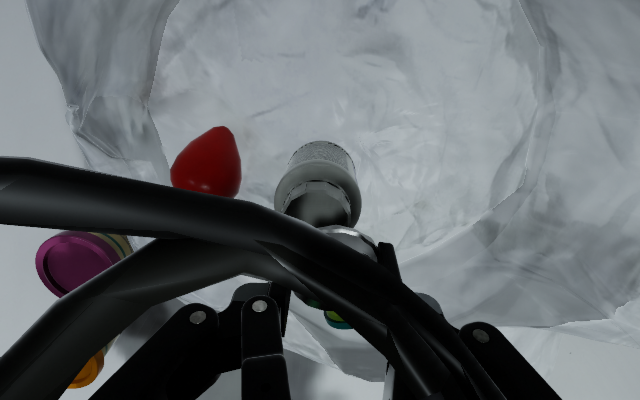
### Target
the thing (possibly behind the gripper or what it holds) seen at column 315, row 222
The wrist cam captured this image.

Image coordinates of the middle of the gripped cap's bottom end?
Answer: [335, 258]
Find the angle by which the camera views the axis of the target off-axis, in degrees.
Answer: 25°
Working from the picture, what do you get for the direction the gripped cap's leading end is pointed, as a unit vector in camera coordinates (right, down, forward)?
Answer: [0.06, -0.60, 0.80]
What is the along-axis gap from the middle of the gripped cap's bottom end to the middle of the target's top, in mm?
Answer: 10.9 mm
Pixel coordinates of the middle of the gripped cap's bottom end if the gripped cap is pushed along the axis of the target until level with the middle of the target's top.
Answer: [335, 246]
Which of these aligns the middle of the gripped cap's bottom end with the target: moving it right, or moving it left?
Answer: Left
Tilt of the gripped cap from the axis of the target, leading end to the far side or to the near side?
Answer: Near side
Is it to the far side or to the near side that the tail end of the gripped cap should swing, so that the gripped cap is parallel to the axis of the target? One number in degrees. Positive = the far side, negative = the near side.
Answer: -16
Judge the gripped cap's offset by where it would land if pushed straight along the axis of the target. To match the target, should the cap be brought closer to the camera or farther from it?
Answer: Closer
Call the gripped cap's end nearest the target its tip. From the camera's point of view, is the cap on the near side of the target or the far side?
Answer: The far side.
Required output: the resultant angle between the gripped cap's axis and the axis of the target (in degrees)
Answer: 16°
